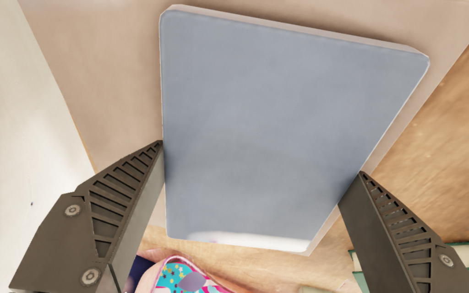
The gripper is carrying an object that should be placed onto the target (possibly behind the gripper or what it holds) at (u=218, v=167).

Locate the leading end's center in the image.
(257, 161)
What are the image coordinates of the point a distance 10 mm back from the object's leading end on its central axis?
(258, 173)
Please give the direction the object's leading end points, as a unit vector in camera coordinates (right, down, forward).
[0.03, -0.63, 0.78]
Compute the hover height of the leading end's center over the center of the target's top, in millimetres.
15.3 mm
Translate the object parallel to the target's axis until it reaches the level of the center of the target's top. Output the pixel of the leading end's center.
(259, 143)
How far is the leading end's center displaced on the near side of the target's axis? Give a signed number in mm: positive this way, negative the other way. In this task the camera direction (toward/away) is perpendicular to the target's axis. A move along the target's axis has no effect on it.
31.1
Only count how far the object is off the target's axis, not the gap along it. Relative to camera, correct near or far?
Far
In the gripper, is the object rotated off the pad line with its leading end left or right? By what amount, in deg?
left, 1 degree
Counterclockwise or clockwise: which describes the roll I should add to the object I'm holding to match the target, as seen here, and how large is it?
Counterclockwise, 3°.
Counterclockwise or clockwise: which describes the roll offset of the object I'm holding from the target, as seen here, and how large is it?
Clockwise, 3°.
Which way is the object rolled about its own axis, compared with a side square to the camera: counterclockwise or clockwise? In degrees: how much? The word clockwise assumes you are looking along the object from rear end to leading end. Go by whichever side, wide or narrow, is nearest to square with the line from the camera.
clockwise, 15 degrees
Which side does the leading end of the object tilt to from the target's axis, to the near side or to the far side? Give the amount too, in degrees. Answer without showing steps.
far side, 6 degrees
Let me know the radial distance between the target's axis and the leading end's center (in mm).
39.4 mm
